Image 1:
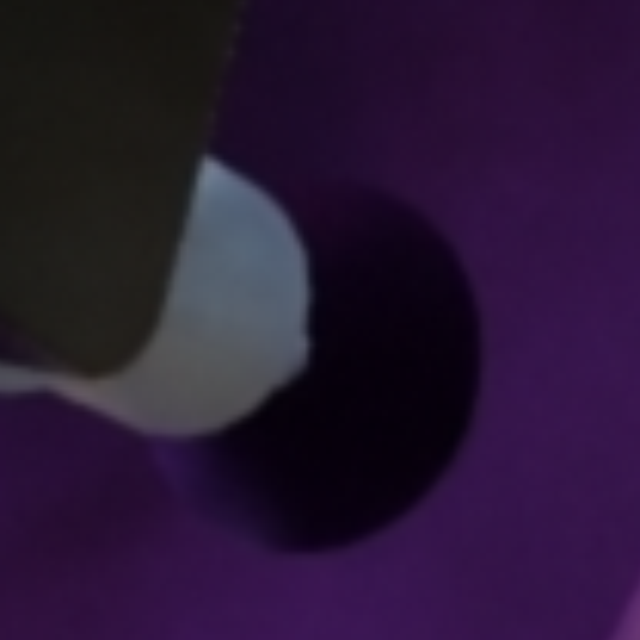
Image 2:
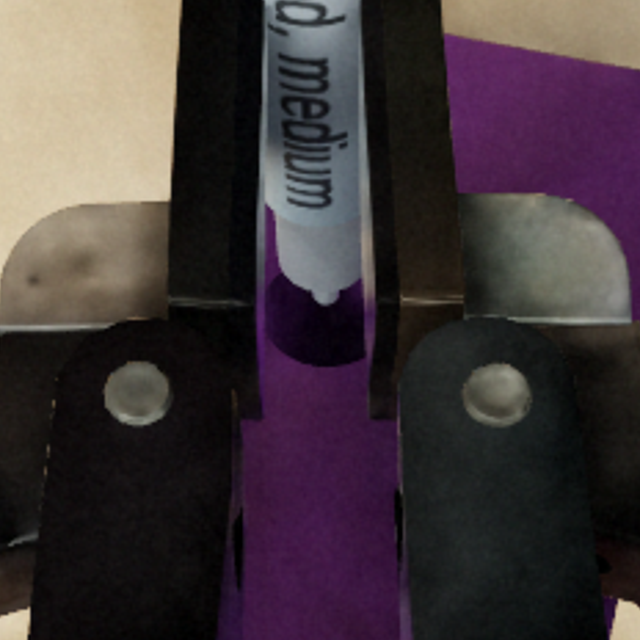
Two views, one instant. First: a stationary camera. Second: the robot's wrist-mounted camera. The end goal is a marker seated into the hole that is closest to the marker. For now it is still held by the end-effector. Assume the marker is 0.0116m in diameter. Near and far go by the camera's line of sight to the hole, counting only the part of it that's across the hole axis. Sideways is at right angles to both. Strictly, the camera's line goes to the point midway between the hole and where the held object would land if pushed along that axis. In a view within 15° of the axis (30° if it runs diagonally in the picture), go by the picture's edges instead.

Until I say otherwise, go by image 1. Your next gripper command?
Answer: It's lined up and straight, so slide it straight in.
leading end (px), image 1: [285, 356]
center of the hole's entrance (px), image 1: [308, 365]
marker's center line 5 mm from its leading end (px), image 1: [231, 327]
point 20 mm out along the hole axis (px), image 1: [69, 252]
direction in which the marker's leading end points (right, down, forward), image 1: [0.36, 0.03, 0.93]
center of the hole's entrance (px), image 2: [327, 310]
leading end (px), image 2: [326, 298]
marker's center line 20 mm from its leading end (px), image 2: [322, 191]
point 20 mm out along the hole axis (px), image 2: [325, 202]
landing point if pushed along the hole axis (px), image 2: [326, 309]
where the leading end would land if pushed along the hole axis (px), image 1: [310, 368]
